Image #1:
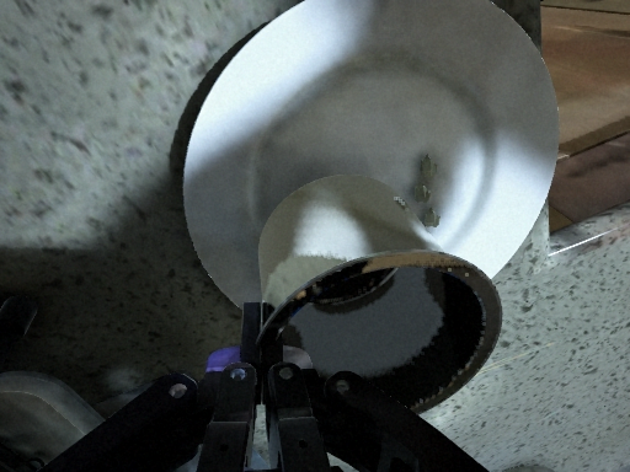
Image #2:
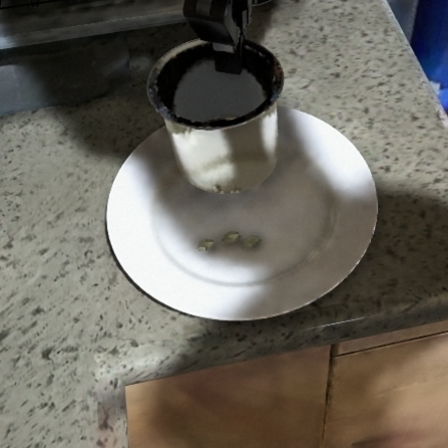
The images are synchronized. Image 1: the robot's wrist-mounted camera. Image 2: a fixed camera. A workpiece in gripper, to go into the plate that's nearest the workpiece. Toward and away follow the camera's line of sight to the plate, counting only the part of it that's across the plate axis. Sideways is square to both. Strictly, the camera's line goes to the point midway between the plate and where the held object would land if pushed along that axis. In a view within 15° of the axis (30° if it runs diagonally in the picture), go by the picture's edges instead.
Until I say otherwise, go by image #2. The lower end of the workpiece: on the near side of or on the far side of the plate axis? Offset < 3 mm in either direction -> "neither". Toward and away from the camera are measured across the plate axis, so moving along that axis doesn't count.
Far side

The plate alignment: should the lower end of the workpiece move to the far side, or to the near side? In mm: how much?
Near side, 33.0 mm

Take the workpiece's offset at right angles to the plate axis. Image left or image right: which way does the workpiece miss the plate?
Image left

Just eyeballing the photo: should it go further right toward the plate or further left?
It should go further right.
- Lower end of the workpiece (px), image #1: (335, 243)
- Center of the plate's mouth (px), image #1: (380, 203)
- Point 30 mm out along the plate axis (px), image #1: (398, 228)
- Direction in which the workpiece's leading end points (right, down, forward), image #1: [-0.19, -0.53, 0.83]
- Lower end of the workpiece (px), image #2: (227, 154)
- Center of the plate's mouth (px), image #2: (239, 197)
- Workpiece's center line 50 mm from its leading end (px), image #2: (220, 111)
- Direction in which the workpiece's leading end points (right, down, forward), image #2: [0.05, 0.58, 0.81]
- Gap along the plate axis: 17.2 mm
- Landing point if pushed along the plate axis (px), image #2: (229, 167)
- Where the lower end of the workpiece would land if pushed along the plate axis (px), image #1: (328, 228)
